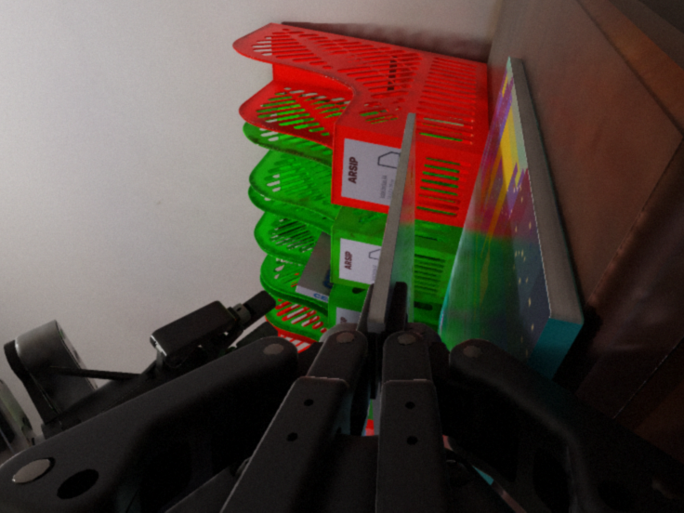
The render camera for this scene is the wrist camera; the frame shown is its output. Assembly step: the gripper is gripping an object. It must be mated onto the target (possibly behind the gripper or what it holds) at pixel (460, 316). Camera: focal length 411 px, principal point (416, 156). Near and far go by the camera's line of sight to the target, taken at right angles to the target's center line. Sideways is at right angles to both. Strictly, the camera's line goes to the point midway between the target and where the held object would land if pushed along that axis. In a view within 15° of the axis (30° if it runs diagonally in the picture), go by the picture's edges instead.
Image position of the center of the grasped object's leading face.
(406, 330)
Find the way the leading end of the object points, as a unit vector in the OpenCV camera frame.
[1.00, 0.03, -0.04]
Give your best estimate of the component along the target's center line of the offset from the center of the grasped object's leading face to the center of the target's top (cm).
3.13
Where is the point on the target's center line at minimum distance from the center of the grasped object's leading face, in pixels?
(410, 306)
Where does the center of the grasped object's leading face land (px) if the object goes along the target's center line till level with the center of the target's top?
(457, 341)
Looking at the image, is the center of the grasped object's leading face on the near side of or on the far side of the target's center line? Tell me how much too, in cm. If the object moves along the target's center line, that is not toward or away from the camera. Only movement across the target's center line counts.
Hard to tell from this view: probably between 1.80 cm to the near side and 0.20 cm to the far side. I'd look again from closer, or from another side.
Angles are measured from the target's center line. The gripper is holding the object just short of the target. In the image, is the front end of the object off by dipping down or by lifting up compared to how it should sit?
up
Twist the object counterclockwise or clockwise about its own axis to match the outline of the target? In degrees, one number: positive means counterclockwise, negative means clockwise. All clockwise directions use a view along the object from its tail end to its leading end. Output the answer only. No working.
-5
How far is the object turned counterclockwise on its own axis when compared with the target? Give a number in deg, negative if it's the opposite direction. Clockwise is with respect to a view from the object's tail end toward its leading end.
5
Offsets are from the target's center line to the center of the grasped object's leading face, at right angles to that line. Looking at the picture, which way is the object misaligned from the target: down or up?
Down
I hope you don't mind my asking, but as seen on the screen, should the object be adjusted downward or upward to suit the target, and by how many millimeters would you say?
Upward, 14.1 mm
